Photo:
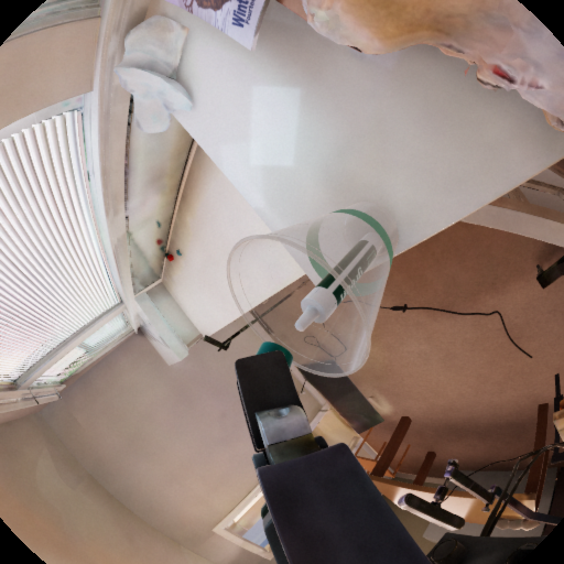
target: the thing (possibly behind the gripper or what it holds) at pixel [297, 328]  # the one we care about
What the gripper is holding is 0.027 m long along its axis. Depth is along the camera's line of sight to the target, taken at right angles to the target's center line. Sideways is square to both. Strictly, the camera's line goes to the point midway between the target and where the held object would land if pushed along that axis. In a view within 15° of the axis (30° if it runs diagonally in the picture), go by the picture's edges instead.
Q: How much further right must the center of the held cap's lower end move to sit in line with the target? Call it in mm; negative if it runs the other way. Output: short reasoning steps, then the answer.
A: Leading end at (277, 351), target at (297, 328)
Gap along the axis ≈ 18.8 mm
Pushed straight on, it lands at (299, 327)
Its miss has a component of 0.7 px right
Scale that way ≈ 1.89 px/mm
Offset = 0.7 / 1.89 = 0.4 mm
Final answer: -0.4
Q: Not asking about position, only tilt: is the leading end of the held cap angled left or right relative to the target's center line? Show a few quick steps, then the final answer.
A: Leading end at (277, 351)
10 mm back along its center line: (269, 369)
If it were straight, that would be at (264, 365)
The difference has a component of 6.5 px right
At about 2.13 px/mm, that's 6.5 / 2.13 = 3.1 mm
Its tail end leans asin(3.1 / 10) = 18° that way, so its leading end points left
Final answer: left
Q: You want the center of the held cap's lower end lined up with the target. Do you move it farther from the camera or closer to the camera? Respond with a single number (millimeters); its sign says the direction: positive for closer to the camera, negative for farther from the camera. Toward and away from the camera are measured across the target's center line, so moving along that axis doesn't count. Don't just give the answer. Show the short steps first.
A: Leading end at (277, 351), target at (297, 328)
Gap along the axis ≈ 18.8 mm
Pushed straight on, it lands at (299, 327)
Its miss has a component of 2.6 px closer to the camera
Scale that way ≈ 0.97 px/mm
Offset = 2.6 / 0.97 = 2.7 mm
Final answer: -2.7
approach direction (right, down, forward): [0.61, -0.53, 0.58]
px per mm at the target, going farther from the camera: 1.0
